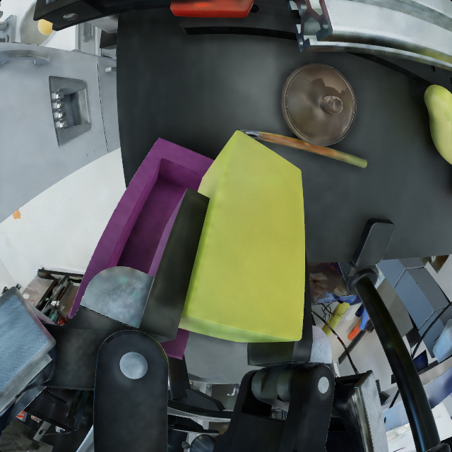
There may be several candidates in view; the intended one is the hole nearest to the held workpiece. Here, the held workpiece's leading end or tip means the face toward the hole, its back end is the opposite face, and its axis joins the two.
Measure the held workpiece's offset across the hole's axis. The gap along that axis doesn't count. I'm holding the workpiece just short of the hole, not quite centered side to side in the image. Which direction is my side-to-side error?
Rightward.
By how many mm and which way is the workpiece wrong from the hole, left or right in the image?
19.2 mm right
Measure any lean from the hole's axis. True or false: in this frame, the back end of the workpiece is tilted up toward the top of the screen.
True
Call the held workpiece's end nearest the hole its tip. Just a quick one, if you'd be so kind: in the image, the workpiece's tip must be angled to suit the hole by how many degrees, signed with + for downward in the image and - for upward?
-4°
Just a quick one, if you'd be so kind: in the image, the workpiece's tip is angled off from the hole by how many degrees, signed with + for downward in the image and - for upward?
+4°
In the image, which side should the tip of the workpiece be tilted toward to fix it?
Right
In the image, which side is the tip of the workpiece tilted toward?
Left
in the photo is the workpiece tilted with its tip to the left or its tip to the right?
left
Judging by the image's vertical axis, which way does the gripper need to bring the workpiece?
Up
